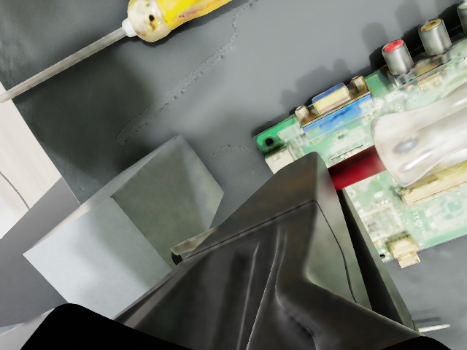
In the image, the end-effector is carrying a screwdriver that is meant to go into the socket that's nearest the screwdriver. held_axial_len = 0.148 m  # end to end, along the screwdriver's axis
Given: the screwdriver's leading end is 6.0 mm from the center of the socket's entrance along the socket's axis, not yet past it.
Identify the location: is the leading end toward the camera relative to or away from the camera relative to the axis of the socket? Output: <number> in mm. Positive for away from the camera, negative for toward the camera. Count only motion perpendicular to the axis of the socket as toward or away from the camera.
-9.2
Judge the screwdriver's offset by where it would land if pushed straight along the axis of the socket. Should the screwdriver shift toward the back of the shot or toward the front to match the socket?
Toward the back
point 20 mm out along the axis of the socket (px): (225, 233)
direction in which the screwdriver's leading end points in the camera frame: [-0.75, 0.41, 0.52]
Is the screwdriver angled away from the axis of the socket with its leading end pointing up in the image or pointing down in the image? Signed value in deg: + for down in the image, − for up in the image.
-3
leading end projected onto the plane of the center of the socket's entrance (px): (158, 260)
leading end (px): (173, 252)
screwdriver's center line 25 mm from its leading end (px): (235, 224)
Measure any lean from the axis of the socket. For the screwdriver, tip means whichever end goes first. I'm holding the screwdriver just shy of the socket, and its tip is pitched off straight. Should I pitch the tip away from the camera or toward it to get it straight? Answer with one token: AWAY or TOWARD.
TOWARD
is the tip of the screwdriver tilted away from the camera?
yes
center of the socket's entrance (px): (177, 258)
